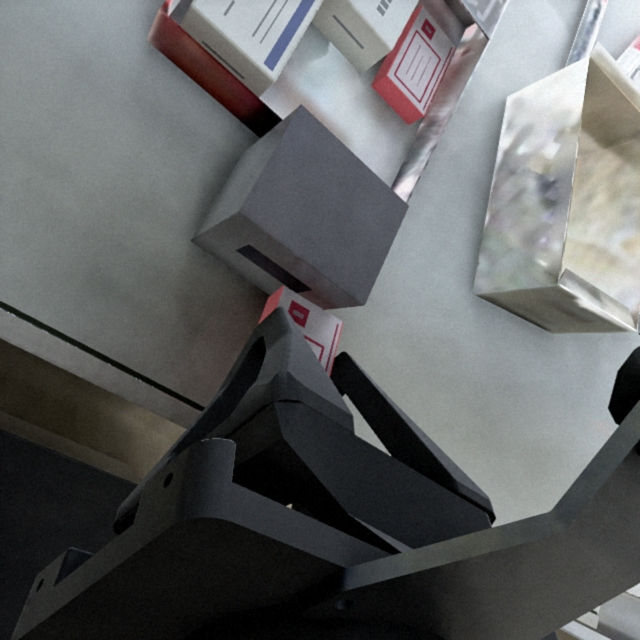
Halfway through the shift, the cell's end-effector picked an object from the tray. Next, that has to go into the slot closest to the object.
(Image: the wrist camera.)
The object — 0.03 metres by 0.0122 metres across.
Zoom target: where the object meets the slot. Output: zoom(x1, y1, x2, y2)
zoom(140, 170, 390, 420)
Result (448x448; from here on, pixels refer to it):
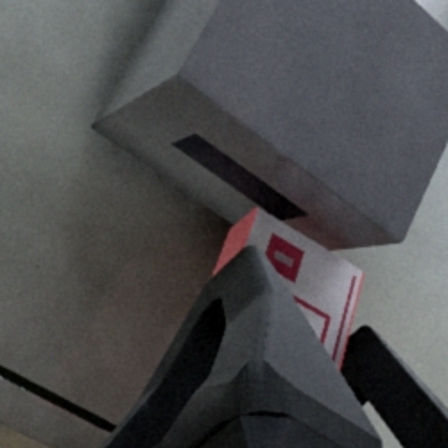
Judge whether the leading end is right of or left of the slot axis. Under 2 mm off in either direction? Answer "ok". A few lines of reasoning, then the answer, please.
Leading end at (298, 250), slot at (241, 179)
Gap along the axis ≈ 5.2 mm
Pushed straight in, it lands at (307, 230)
Its miss has a component of 82.3 px right
Scale that way ≈ 4.5 px/mm
Offset = 82.3 / 4.5 = 18.3 mm
Answer: Right
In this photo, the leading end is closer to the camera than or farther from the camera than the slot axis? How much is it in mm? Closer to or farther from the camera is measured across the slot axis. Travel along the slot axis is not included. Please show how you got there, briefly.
Leading end at (298, 250), slot at (241, 179)
Gap along the axis ≈ 5.2 mm
Pushed straight in, it lands at (307, 230)
Its miss has a component of 14.9 px farther from the camera
Scale that way ≈ 1.54 px/mm
Offset = 14.9 / 1.54 = 9.7 mm
Answer: 9.7 mm farther
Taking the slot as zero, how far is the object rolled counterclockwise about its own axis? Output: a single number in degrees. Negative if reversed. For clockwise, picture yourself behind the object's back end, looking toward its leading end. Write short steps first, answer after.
Across its leading end, its midline runs from (242, 217) to (350, 281)
Matched to the slot, that would run from (247, 214) to (345, 283)
So it's rolled about 7° counterclockwise
Answer: 7
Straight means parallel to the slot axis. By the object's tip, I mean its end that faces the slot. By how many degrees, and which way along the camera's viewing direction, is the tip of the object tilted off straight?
17° away from the camera
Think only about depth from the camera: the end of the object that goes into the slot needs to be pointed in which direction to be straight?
Toward the camera
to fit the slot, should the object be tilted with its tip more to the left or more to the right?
right
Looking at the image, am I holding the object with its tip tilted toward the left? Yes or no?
Yes
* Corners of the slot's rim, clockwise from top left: (170, 143), (196, 132), (310, 215), (280, 220)
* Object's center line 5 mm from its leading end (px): (292, 267)
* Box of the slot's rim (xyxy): [170, 132, 310, 220]
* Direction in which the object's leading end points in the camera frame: [0.23, -0.80, 0.55]
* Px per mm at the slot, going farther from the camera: 1.6
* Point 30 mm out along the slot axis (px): (177, 300)
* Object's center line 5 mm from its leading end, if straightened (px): (288, 269)
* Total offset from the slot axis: 20.7 mm
